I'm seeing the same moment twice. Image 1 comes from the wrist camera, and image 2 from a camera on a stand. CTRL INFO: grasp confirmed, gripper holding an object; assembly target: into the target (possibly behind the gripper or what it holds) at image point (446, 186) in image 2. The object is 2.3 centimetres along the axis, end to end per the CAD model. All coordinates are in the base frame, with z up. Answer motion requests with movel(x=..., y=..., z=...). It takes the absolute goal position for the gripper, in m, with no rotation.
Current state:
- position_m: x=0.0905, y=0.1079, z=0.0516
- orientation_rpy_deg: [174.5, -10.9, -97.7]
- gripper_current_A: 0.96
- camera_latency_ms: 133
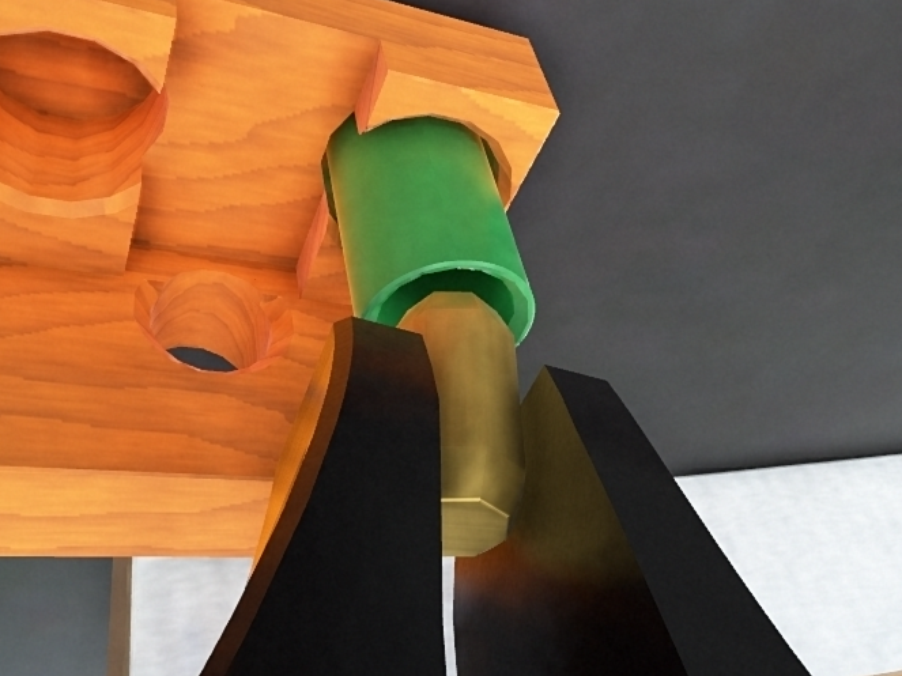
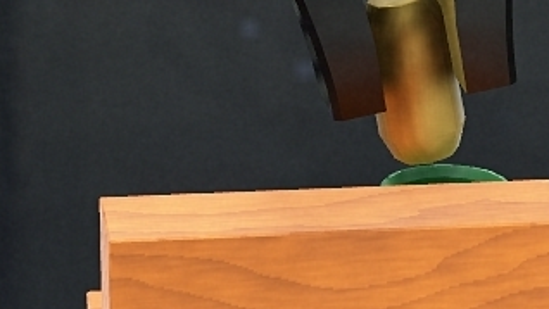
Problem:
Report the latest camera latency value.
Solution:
133 ms
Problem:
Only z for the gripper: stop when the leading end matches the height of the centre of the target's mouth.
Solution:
movel(x=0.0905, y=0.1079, z=0.0483)
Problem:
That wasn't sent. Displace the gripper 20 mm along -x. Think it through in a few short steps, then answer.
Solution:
Now at x=0.0905, y=0.1079, z=0.0516
Move by x=-0.0200, y=0.0000, z=0.0000
x: 0.0905 - 0.0200 = 0.0705
y: 0.1079 + 0.0000 = 0.1079
z: 0.0516 + 0.0000 = 0.0516
=> movel(x=0.0705, y=0.1079, z=0.0516)
